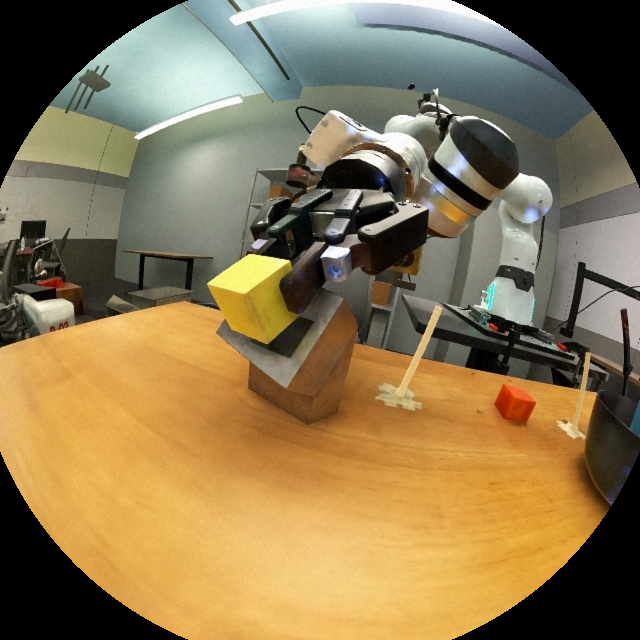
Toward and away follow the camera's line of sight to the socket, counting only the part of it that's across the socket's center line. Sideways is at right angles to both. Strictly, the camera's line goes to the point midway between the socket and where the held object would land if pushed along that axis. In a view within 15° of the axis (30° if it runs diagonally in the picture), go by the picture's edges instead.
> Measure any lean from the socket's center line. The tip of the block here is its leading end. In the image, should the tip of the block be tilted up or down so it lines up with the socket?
up
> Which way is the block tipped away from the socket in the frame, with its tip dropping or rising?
dropping
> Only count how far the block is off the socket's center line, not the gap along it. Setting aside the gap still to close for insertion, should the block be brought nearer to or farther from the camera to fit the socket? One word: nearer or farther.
nearer
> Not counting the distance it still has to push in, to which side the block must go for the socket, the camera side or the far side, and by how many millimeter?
To the camera side, 6.4 mm.
